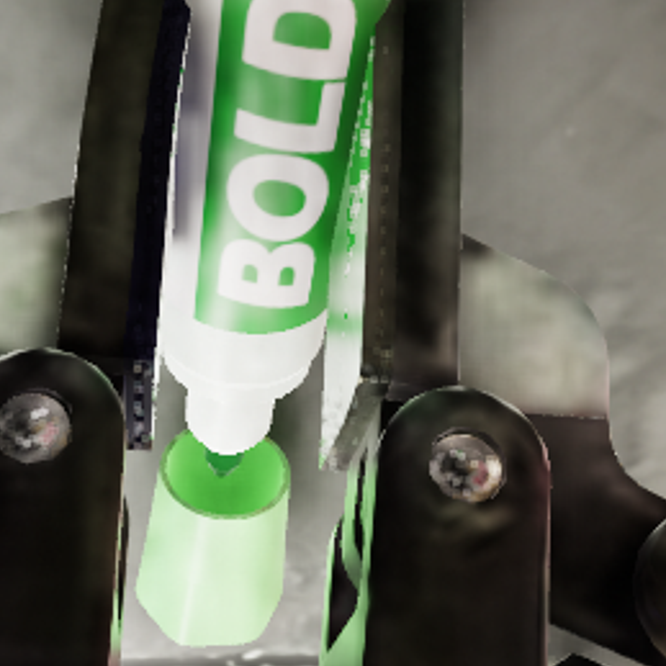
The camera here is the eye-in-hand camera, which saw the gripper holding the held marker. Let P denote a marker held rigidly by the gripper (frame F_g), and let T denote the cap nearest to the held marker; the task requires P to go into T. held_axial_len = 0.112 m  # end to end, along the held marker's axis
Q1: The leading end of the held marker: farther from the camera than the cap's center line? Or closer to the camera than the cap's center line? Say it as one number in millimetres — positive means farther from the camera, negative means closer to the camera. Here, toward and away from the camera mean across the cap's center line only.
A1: -1.9
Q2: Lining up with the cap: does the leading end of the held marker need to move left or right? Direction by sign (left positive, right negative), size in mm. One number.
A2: -0.4
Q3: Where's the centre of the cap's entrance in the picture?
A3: (225, 469)
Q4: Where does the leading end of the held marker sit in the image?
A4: (221, 472)
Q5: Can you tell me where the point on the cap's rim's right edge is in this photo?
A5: (284, 477)
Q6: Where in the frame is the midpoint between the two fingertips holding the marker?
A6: (275, 26)
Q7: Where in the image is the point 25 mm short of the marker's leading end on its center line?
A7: (242, 309)
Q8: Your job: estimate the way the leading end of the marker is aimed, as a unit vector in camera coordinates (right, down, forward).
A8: [-0.08, 0.67, 0.74]
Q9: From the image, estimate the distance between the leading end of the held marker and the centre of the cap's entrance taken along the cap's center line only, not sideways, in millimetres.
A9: 1.6
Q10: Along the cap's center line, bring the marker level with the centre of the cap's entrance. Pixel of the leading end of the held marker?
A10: (220, 481)
